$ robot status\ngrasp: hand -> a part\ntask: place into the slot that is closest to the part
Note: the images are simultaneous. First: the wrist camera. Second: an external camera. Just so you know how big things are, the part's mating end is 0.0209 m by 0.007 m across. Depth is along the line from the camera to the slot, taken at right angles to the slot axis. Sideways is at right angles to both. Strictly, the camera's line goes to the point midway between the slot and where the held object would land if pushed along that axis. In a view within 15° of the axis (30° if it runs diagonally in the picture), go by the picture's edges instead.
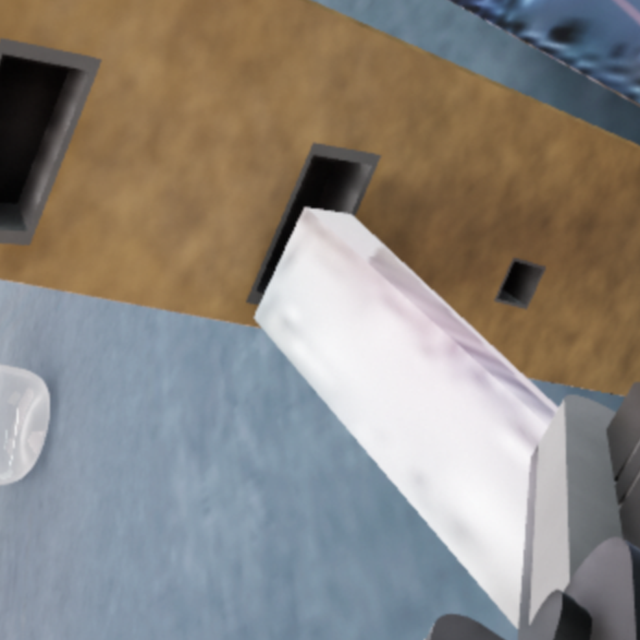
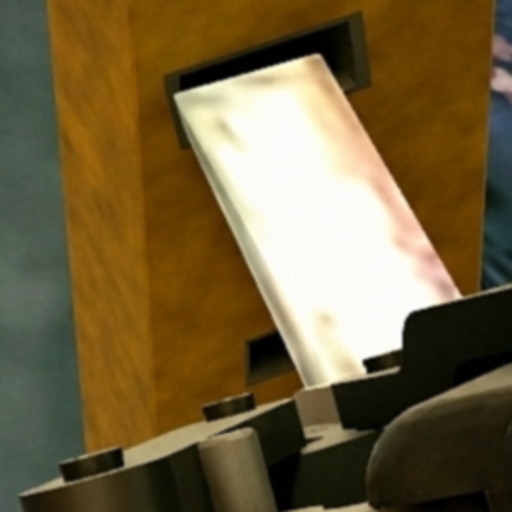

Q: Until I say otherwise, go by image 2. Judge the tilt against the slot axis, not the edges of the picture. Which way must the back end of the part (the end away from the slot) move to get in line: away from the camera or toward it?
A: Toward it

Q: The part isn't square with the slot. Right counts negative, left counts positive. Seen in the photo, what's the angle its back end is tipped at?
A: 8°

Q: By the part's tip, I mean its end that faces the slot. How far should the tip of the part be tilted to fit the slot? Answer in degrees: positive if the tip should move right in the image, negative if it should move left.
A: -8°

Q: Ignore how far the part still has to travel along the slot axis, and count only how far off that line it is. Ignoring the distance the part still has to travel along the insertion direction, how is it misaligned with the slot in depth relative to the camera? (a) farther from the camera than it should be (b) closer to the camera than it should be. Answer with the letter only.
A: b

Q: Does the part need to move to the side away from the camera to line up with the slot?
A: Yes

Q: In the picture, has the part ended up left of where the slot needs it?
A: Yes

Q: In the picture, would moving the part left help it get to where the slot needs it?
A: No

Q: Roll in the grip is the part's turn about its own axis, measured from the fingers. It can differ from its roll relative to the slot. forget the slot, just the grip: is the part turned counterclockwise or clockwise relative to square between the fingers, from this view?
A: counterclockwise

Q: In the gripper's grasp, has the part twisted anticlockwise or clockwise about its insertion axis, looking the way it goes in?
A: Anticlockwise
